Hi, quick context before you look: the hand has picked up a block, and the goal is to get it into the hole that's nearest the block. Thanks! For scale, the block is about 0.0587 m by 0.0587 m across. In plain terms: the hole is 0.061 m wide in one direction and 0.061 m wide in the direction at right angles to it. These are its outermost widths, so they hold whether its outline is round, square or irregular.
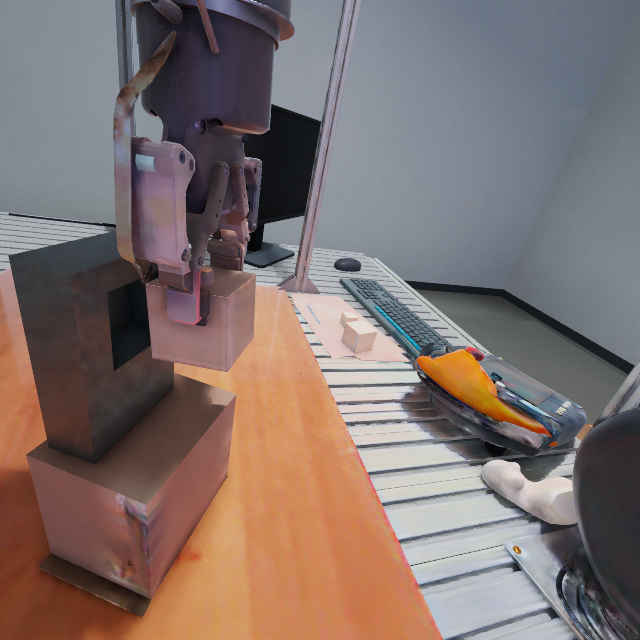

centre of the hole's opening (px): (141, 316)
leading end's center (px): (171, 308)
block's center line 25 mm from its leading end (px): (201, 313)
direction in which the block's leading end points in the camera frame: [-0.98, -0.16, 0.10]
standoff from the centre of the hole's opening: 10.9 mm
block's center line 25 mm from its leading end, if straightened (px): (200, 316)
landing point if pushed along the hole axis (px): (158, 304)
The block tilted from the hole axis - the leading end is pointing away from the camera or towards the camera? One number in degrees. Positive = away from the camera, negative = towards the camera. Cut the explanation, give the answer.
-1
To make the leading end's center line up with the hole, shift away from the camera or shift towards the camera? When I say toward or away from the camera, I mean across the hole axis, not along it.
towards
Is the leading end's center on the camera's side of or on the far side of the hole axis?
far side
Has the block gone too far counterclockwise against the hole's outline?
No
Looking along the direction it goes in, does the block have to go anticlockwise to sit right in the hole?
Yes
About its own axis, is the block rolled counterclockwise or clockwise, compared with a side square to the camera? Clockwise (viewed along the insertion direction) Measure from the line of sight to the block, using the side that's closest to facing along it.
counterclockwise
